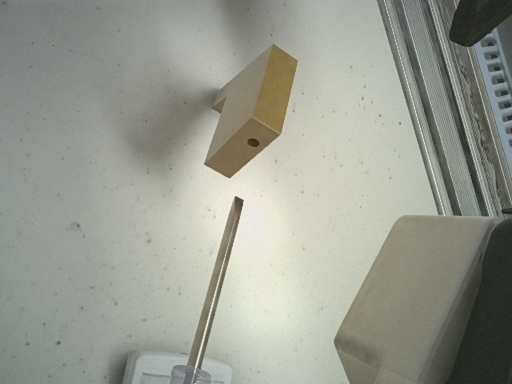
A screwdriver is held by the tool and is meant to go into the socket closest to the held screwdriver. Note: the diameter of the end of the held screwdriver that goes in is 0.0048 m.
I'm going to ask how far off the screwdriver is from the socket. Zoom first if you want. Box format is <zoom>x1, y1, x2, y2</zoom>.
<zoom>130, 80, 330, 280</zoom>
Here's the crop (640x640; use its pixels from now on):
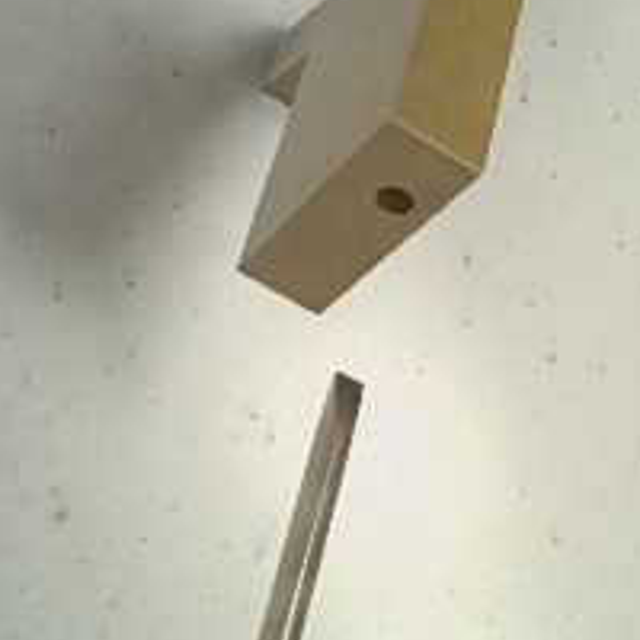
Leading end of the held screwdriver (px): [349, 378]
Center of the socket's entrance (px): [394, 200]
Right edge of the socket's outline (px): [414, 206]
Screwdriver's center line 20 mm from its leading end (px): [314, 509]
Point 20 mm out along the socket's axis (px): [364, 311]
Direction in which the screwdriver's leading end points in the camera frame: [0.20, -0.80, 0.57]
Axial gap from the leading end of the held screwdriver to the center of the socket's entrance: 2.99 cm
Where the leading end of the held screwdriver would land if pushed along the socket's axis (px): [395, 208]
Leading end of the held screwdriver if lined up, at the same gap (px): [348, 371]
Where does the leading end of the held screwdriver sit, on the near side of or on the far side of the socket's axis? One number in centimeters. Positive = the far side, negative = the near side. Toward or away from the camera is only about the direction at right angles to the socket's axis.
0.15
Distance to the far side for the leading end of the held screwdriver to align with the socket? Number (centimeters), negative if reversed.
-0.15
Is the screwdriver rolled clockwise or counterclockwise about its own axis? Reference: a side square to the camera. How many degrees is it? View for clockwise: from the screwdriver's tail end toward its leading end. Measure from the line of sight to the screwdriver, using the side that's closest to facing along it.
Hard to tell from this view: somewhere between 41° clockwise and 7° clockwise. A closer look or another angle would help.
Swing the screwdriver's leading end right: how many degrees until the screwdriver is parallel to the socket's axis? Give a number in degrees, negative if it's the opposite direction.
0
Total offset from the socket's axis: 0.15 cm
